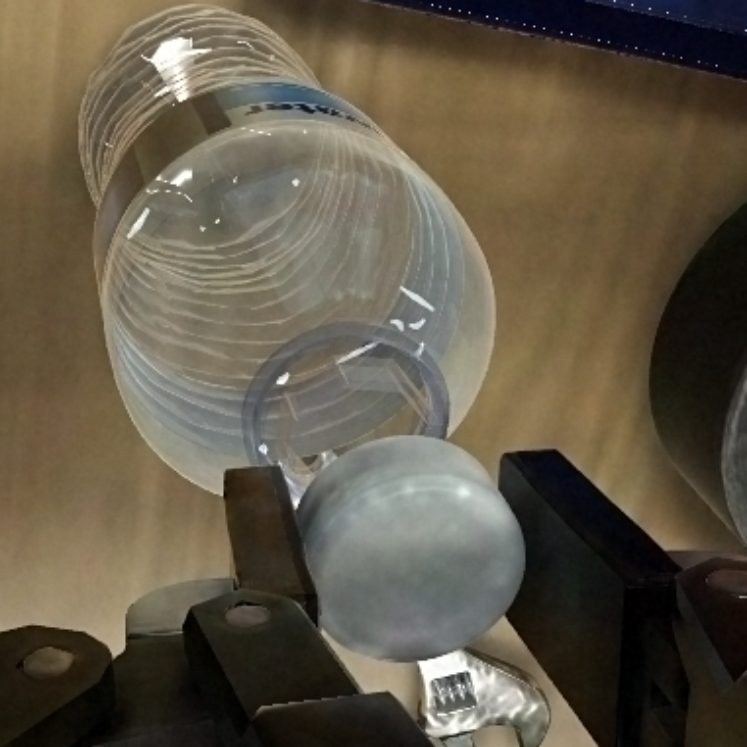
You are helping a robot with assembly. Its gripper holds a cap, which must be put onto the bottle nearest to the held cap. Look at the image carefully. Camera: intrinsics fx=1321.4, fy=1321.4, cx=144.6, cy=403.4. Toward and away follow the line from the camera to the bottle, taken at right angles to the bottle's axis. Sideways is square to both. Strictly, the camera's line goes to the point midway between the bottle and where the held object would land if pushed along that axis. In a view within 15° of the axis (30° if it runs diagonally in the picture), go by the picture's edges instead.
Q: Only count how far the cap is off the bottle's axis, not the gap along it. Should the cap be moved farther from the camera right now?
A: No
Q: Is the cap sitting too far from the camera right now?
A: Yes
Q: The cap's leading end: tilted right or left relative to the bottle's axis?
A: right
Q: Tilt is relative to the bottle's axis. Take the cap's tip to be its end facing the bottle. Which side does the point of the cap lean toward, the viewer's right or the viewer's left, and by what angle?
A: The viewer's right, 2°
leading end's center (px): (395, 528)
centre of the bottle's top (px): (362, 450)
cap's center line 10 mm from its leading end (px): (414, 576)
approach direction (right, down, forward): [-0.07, -0.44, 0.90]
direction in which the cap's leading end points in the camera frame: [-0.05, -0.48, 0.88]
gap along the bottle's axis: 0.0160 m
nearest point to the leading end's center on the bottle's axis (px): (390, 511)
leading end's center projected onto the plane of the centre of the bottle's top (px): (367, 466)
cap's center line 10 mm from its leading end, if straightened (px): (416, 573)
